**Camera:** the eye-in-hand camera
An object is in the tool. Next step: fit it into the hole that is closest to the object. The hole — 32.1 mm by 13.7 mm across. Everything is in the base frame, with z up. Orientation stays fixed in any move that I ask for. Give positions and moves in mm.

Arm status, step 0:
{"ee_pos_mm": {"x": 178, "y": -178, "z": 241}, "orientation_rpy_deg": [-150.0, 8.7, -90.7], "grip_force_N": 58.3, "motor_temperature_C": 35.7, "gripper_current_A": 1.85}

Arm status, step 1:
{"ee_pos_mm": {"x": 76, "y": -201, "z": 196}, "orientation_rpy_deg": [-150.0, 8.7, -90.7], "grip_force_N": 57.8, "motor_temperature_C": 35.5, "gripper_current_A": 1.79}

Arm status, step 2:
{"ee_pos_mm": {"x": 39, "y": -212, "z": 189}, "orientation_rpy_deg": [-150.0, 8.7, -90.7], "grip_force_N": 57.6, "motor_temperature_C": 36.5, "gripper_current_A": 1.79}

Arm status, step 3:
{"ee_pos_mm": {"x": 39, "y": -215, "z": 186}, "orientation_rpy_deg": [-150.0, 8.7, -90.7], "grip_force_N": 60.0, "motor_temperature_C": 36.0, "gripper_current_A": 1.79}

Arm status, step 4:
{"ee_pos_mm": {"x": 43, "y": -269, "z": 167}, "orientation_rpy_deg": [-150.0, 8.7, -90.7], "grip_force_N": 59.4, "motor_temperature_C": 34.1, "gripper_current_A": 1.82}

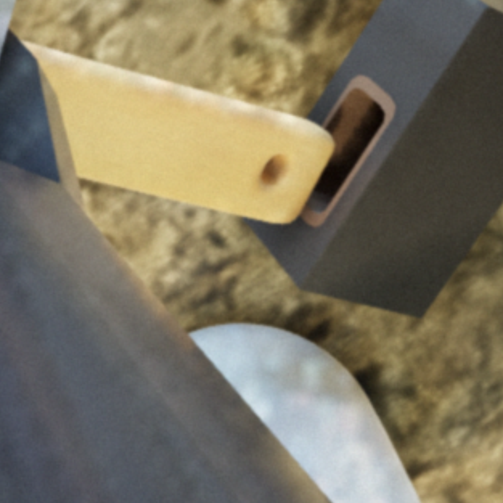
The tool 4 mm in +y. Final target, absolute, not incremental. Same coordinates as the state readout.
{"x": 43, "y": -265, "z": 167}
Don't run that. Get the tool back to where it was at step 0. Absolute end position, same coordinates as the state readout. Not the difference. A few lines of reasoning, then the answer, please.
Now at {"x": 43, "y": -269, "z": 167}
Move by {"x": 135, "y": 91, "z": 74}
x: 43 + 135 = 178
y: -269 + 91 = -178
z: 167 + 74 = 241
=> {"x": 178, "y": -178, "z": 241}
